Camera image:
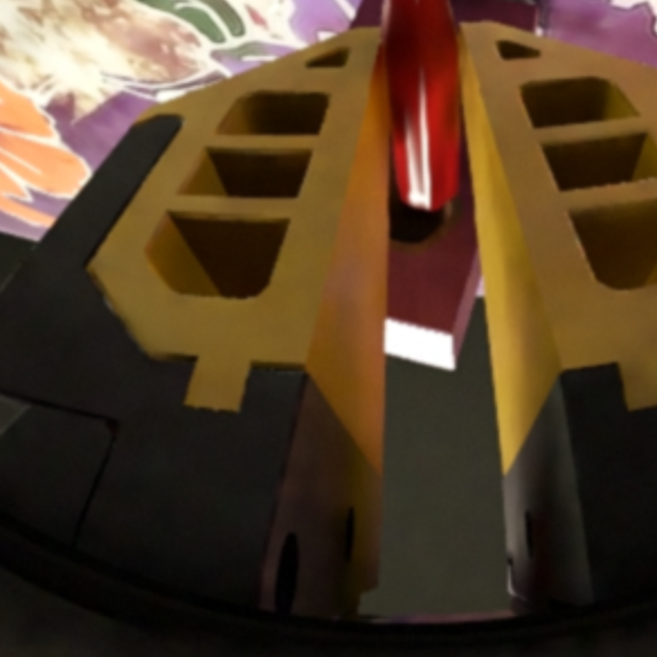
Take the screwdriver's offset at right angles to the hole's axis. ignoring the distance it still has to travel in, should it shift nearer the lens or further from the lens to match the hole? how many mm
further from the lens, 3 mm

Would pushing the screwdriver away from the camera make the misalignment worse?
No

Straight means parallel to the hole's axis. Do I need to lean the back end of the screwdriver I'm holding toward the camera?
Yes.

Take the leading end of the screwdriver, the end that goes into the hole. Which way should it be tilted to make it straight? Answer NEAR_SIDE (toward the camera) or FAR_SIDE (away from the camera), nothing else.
FAR_SIDE

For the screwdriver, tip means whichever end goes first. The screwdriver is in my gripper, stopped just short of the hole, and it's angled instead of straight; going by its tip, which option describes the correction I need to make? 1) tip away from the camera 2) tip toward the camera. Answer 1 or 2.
1

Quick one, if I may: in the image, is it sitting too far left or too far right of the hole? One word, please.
right

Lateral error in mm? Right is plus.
4 mm

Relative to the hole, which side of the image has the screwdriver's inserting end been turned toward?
Left

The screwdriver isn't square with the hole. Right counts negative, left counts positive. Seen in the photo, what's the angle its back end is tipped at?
-1.9°

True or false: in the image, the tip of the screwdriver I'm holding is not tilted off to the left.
False
